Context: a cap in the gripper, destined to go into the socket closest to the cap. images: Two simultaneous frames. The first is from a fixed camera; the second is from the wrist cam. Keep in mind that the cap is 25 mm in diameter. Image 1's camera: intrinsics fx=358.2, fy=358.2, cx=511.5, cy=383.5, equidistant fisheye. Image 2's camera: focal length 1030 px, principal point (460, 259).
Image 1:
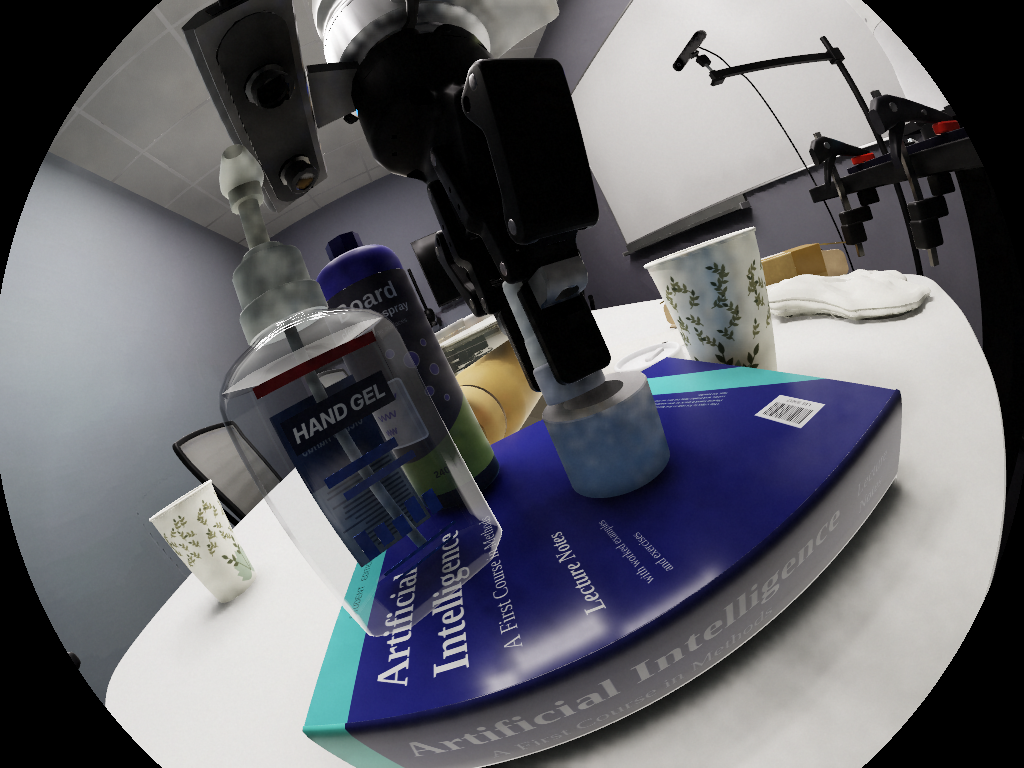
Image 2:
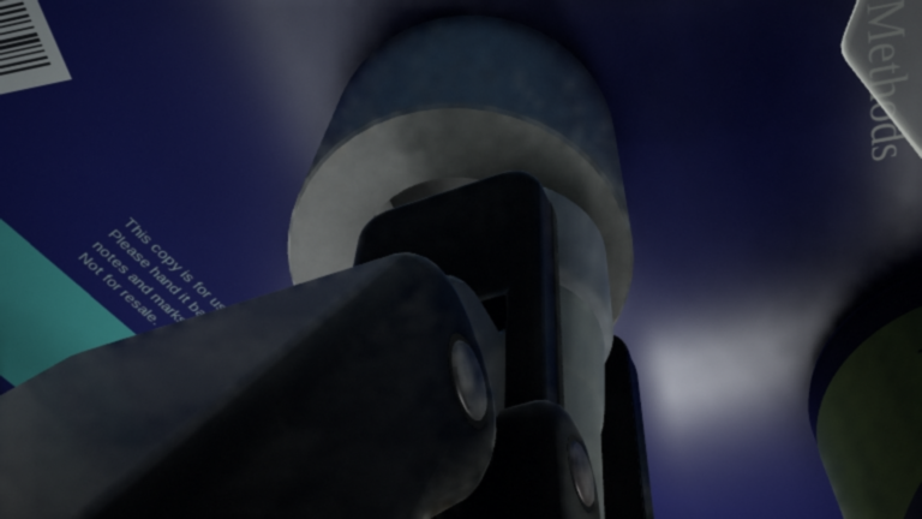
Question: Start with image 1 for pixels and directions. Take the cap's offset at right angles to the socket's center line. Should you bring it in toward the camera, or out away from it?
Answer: Out away from it

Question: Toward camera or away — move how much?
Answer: 4 mm away from the camera.

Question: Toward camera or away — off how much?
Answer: 4 mm toward the camera.

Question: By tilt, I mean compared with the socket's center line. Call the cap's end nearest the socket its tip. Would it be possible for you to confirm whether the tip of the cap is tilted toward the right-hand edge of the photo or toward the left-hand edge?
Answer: It is tilted toward the right-hand edge.

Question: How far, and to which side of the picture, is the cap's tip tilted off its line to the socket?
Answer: 2° to the right

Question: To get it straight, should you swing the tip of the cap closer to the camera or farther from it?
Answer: farther

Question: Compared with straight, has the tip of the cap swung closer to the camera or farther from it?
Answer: closer

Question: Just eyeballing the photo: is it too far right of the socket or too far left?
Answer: It's too far left.

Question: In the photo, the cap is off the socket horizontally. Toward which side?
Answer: The left side

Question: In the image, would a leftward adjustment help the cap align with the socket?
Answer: No
